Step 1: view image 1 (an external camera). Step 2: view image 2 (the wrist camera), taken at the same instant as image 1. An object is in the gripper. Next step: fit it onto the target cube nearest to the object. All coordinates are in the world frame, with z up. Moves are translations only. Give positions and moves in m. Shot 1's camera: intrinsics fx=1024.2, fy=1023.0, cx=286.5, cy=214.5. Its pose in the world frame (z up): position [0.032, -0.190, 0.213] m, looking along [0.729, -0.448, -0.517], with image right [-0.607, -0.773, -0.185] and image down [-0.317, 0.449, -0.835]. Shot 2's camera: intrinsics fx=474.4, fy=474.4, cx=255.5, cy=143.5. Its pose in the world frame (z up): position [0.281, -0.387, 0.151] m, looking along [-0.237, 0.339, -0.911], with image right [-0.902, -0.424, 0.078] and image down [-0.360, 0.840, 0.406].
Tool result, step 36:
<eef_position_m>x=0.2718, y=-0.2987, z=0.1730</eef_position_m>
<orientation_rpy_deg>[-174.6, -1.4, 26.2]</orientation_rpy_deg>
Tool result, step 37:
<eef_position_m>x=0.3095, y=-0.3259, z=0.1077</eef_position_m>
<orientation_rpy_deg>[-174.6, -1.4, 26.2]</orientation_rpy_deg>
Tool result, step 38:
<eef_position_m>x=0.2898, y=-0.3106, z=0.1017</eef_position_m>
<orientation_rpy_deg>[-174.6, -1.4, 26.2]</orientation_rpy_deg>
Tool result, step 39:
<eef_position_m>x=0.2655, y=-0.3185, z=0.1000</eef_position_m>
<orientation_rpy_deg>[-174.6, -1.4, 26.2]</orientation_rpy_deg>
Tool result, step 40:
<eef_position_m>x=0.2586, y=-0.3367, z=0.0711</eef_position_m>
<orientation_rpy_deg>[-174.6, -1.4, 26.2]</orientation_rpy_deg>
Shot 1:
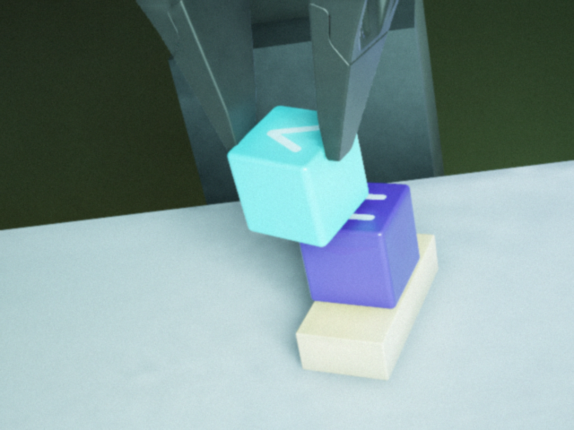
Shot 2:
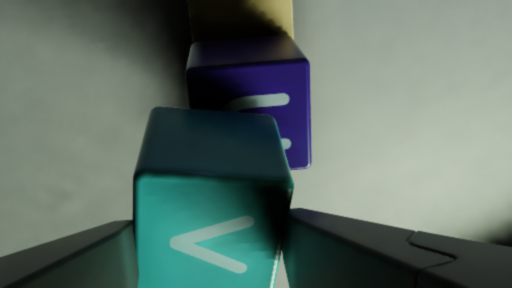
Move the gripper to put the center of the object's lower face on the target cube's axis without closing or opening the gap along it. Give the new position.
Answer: x=0.2530, y=-0.3498, z=0.0711
